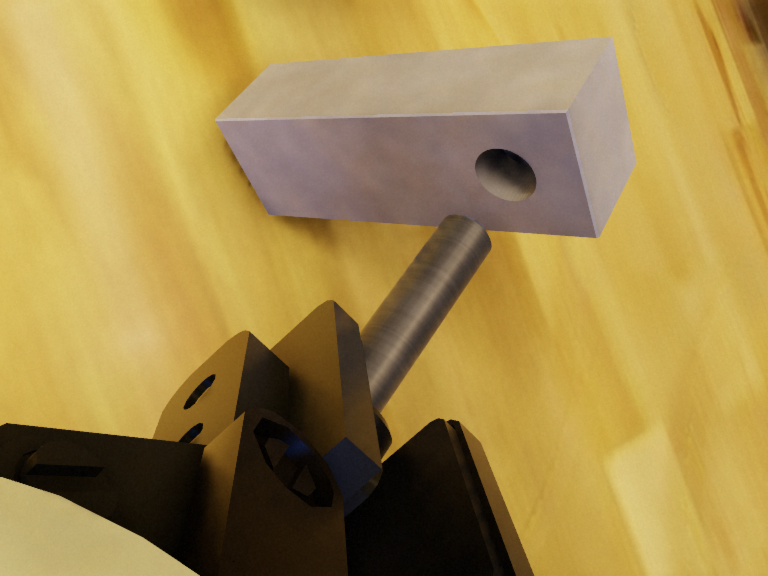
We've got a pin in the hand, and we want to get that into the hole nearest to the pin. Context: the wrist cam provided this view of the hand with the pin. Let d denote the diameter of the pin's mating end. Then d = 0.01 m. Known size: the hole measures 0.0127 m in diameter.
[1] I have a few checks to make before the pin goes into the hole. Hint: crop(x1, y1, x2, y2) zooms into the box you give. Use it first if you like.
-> crop(300, 0, 690, 390)
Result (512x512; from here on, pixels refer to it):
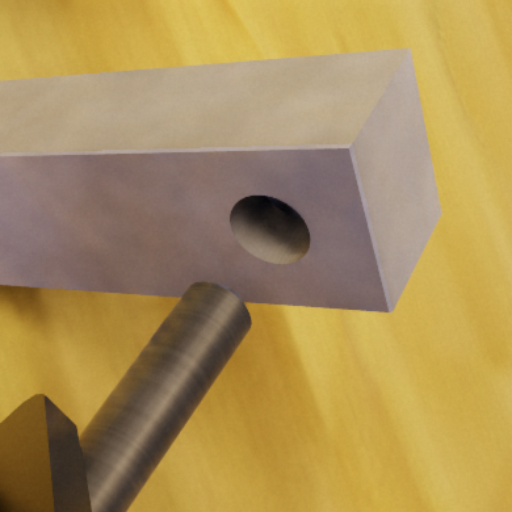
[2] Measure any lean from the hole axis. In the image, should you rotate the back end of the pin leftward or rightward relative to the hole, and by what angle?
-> Rightward, 2°
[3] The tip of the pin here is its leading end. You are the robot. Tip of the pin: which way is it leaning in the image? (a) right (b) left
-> a
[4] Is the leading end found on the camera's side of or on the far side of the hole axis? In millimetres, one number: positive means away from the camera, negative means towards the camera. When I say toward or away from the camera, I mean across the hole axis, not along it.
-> -3.6
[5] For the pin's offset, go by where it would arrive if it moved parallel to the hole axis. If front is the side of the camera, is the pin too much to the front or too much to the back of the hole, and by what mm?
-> Too much to the front, 3.6 mm.
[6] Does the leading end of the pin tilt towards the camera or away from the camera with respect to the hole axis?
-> towards
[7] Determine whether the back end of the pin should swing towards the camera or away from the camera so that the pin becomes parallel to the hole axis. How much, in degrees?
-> towards, 5 deg
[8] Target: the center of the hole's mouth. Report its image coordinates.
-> (269, 230)
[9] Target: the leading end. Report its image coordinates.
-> (223, 302)
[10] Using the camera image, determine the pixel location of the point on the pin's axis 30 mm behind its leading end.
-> (105, 469)
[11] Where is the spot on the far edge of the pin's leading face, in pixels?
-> (212, 319)
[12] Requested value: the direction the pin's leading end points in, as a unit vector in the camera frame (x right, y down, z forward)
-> [0.53, -0.71, 0.46]
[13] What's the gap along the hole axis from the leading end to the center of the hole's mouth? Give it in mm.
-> 19.0 mm
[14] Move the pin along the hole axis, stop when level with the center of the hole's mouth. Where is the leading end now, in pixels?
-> (278, 215)
